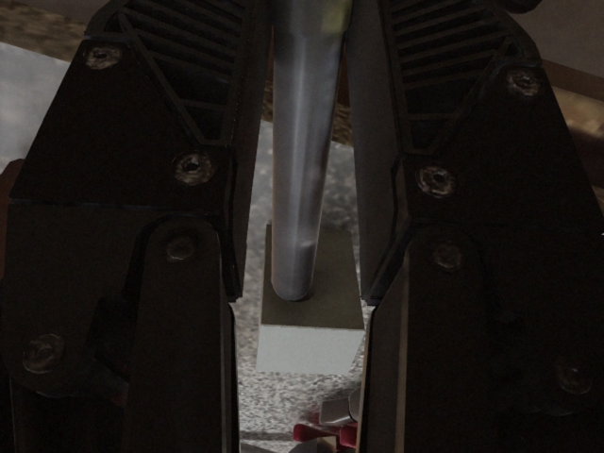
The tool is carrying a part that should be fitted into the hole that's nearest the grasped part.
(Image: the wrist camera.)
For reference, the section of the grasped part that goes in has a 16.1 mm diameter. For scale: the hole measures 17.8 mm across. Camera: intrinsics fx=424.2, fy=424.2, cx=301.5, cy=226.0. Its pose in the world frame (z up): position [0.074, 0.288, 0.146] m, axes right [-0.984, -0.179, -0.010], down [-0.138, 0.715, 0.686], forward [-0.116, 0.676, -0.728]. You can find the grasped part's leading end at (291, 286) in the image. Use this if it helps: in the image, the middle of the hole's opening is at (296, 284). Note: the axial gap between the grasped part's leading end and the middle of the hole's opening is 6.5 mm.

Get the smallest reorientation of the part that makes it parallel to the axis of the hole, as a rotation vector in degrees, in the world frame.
[1, 0, -4]
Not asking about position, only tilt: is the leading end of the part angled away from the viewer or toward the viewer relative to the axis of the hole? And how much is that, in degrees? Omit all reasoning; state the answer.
1 degree away
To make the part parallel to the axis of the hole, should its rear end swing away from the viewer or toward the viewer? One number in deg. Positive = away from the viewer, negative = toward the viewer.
1
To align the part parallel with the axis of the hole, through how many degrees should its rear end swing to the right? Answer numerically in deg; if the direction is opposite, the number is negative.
4
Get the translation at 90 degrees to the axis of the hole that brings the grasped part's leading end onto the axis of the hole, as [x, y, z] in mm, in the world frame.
[-2.5, -0.1, -6.4]
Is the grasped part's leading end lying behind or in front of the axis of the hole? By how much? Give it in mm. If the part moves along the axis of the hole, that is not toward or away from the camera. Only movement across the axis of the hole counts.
6.6 mm in front
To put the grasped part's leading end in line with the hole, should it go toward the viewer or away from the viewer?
Away
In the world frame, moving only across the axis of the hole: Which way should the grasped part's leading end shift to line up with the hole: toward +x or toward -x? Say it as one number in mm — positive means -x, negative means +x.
2.5
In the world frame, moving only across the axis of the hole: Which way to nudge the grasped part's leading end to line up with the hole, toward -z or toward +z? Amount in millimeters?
6.4 mm -z
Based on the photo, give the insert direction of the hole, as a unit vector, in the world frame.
[-0.05, 1.00, 0.00]
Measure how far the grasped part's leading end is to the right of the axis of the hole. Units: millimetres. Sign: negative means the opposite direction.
-1.7
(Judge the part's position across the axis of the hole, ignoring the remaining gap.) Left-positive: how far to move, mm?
-1.7 mm
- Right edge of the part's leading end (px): (310, 288)
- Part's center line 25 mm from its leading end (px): (294, 242)
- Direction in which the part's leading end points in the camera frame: [-0.06, 0.71, 0.70]
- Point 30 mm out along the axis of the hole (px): (305, 233)
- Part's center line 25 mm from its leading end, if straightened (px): (299, 242)
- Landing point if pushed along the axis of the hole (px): (289, 296)
